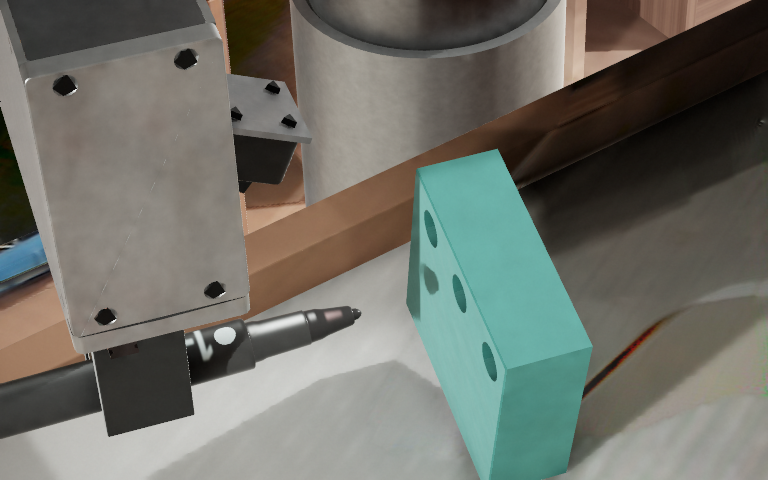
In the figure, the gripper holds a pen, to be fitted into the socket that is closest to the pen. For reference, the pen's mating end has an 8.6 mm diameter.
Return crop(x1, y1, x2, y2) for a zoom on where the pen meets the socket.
crop(190, 160, 490, 460)
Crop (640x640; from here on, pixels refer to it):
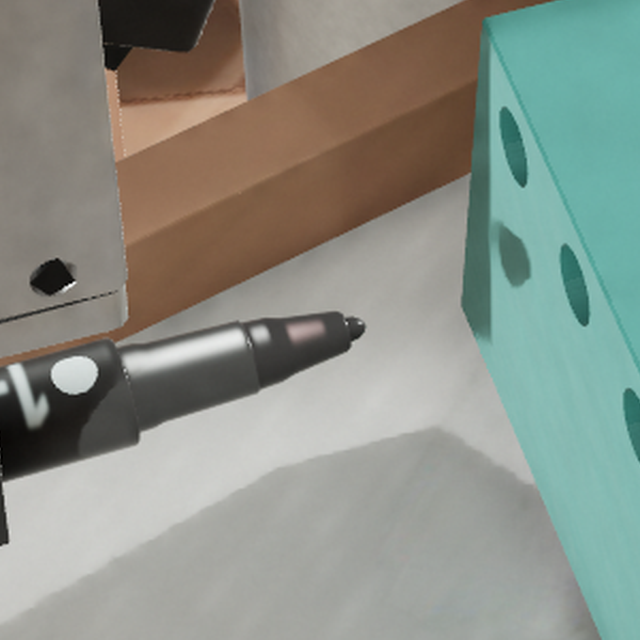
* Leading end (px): (365, 324)
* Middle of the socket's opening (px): (574, 285)
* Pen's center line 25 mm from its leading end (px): (197, 371)
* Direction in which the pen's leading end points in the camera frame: [0.95, -0.25, 0.19]
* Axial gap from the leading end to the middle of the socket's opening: 30.7 mm
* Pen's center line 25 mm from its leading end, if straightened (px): (197, 368)
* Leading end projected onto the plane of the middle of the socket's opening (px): (568, 272)
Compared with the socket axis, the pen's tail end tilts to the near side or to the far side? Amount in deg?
1.6° to the far side
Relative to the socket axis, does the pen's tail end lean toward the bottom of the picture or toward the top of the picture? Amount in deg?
0.8° down
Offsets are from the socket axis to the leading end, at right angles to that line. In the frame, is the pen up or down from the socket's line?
It's up from the line in the frame.
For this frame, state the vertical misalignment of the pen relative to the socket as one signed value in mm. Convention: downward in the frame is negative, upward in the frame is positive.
+2.0 mm
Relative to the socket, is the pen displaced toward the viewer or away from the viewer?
Away from the viewer
